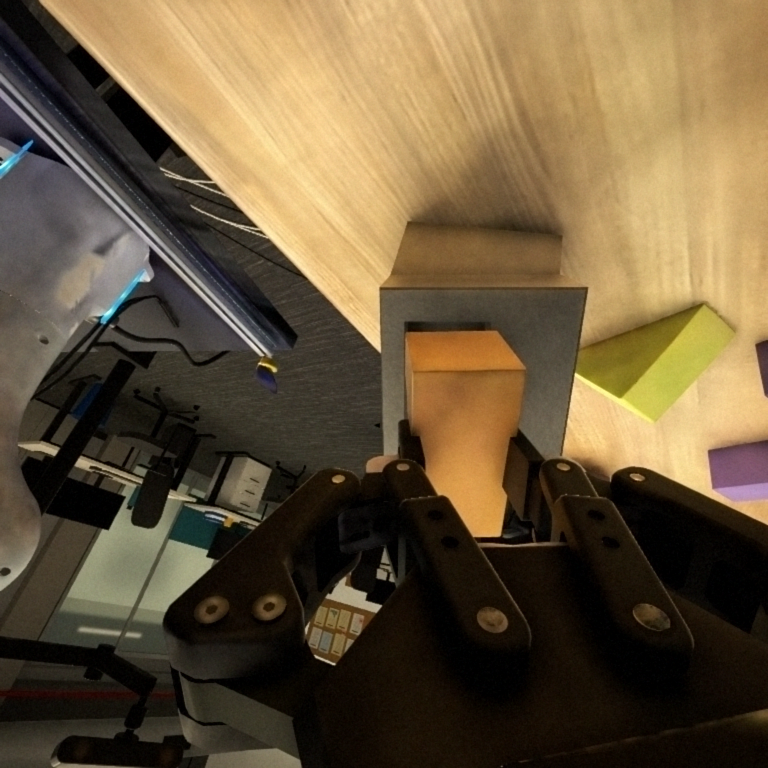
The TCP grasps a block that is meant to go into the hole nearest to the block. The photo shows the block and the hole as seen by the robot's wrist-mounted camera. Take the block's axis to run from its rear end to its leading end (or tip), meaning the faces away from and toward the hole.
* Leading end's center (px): (445, 410)
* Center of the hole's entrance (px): (444, 399)
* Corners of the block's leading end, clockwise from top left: (404, 331), (496, 329), (479, 475), (403, 477)
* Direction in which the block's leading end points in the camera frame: [-0.02, -0.45, 0.89]
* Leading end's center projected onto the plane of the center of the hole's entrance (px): (445, 395)
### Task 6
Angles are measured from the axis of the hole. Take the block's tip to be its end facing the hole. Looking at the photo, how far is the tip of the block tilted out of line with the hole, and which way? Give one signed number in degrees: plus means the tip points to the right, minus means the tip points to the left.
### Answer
-7°
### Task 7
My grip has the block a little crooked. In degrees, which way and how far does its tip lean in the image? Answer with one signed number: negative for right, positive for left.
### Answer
7°
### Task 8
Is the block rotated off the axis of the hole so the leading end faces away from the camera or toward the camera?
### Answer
Toward
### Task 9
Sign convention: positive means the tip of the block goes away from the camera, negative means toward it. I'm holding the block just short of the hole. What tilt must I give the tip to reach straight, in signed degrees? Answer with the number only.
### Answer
6
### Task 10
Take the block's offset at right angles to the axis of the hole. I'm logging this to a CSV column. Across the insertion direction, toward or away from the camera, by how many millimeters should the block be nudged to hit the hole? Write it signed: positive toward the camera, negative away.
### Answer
-2.4
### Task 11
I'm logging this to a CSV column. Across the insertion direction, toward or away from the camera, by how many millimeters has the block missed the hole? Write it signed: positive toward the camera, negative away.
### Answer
2.4
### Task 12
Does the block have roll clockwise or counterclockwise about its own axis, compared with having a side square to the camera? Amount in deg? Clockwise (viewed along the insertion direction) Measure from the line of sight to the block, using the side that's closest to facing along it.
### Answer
Clockwise, 17 degrees
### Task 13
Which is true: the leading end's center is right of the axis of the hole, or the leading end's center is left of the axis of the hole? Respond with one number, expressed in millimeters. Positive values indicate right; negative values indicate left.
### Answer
0.5
